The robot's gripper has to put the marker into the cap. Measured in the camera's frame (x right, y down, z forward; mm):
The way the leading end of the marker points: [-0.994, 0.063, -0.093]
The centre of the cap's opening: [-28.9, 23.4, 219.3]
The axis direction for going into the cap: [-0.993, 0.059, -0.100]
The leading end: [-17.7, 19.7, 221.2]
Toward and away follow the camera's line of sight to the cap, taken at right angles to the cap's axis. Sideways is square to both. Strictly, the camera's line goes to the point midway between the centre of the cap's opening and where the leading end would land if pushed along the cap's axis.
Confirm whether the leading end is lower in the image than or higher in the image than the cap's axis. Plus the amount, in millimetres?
3 mm higher
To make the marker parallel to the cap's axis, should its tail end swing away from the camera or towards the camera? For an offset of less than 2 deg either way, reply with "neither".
neither
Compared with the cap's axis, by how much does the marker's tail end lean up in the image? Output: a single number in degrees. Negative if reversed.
0
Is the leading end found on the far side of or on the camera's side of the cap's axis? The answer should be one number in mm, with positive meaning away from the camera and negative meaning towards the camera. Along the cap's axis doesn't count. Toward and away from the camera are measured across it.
0
